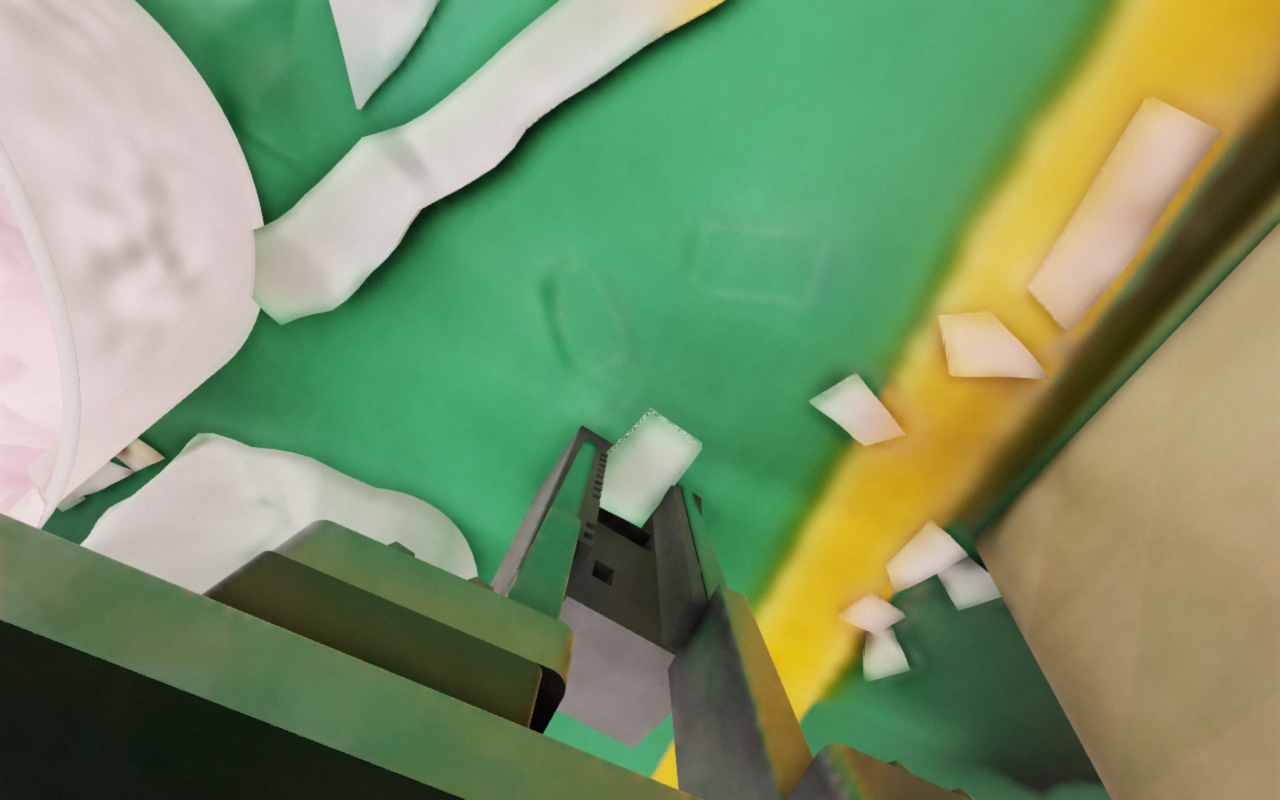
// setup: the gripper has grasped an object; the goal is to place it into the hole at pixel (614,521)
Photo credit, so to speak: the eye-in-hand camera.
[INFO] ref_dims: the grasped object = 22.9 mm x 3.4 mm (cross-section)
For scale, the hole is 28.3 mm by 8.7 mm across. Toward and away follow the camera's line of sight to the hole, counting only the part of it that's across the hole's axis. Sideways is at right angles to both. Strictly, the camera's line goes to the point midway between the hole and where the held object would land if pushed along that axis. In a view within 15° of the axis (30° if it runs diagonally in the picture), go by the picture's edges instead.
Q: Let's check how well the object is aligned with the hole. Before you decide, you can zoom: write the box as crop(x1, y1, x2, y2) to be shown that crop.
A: crop(480, 380, 710, 610)
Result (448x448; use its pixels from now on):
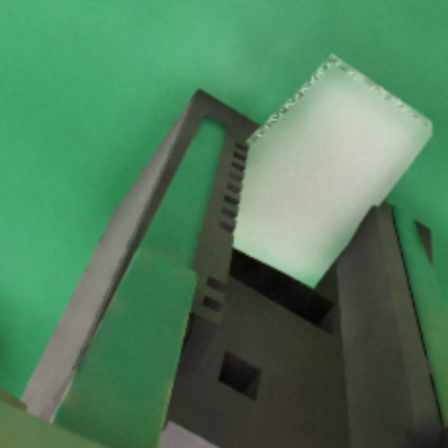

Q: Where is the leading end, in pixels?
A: (250, 249)

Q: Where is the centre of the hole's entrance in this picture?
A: (262, 276)

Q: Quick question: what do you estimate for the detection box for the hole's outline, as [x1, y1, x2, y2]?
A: [185, 220, 334, 334]

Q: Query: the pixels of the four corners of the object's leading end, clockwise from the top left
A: (186, 207), (312, 275), (312, 289), (183, 221)

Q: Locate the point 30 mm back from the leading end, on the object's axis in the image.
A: (368, 115)

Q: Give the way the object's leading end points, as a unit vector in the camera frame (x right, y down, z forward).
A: [-0.57, 0.71, 0.42]

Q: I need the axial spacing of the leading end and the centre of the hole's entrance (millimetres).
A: 9 mm

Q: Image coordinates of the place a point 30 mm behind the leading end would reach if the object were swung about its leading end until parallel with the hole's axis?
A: (361, 104)

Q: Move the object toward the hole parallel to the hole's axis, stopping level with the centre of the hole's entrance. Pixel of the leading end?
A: (218, 290)

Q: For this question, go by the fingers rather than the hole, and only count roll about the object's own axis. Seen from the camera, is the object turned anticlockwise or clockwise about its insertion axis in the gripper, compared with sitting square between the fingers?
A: Anticlockwise

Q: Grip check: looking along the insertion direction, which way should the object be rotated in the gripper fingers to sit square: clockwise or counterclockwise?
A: Clockwise

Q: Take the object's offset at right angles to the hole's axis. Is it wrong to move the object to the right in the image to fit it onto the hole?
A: No

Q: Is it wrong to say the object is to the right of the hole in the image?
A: Yes

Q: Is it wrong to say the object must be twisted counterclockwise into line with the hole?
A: Yes

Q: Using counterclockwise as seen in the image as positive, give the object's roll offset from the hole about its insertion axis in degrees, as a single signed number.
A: 7

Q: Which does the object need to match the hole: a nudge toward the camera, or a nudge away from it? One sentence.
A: It needs a nudge away from the camera.

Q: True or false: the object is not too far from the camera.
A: True

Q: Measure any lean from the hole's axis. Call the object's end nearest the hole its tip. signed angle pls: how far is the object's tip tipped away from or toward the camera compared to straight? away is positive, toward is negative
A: +3°

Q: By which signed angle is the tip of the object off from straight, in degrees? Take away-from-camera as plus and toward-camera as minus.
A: +3°

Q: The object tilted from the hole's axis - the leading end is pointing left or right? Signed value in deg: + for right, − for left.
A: -3
